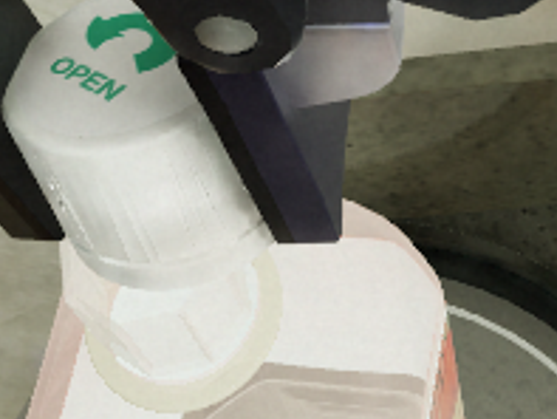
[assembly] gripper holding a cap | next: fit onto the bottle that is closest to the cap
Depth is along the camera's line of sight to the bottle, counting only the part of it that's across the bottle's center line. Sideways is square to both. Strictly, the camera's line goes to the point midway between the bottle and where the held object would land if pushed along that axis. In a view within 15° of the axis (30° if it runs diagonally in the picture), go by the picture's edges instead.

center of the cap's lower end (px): (187, 193)
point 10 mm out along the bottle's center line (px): (117, 216)
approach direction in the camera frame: [0.34, 0.53, 0.78]
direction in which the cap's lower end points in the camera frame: [0.34, 0.70, 0.63]
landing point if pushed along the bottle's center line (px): (215, 247)
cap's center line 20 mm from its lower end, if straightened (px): (140, 103)

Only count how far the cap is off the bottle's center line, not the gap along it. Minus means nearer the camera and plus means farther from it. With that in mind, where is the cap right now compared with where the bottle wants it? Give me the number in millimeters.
-5.8 mm

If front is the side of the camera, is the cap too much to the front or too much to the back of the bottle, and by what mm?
Too much to the front, 5.8 mm.

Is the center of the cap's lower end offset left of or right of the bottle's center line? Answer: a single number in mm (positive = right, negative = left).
+9.3

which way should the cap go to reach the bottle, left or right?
left

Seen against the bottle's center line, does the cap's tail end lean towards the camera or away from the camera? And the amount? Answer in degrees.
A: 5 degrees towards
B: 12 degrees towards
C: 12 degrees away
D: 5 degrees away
C
